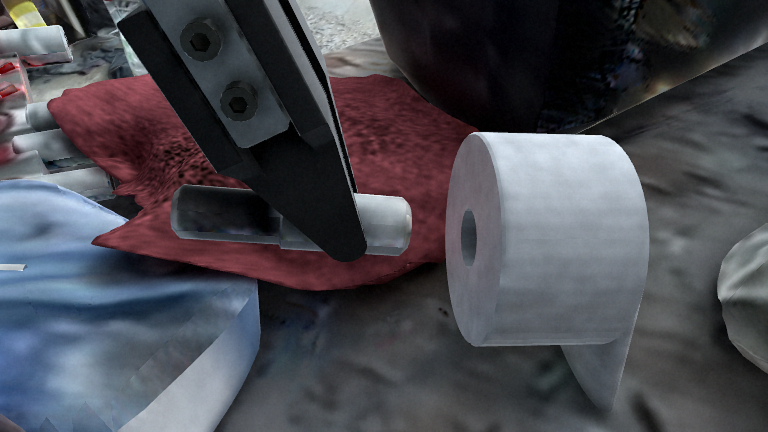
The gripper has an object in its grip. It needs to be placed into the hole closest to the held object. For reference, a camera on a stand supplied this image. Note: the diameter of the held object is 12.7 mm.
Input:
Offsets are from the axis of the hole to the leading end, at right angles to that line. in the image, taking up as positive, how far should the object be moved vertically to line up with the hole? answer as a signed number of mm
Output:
-2.5 mm
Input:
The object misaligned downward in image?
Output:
No
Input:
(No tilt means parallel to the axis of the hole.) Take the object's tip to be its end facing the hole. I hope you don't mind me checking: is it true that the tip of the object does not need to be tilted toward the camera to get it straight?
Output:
No
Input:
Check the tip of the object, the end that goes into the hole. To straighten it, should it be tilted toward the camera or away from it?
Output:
Toward the camera
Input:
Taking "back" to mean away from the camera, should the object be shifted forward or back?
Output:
back
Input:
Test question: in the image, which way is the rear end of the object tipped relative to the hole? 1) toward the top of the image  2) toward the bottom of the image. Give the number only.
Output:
1
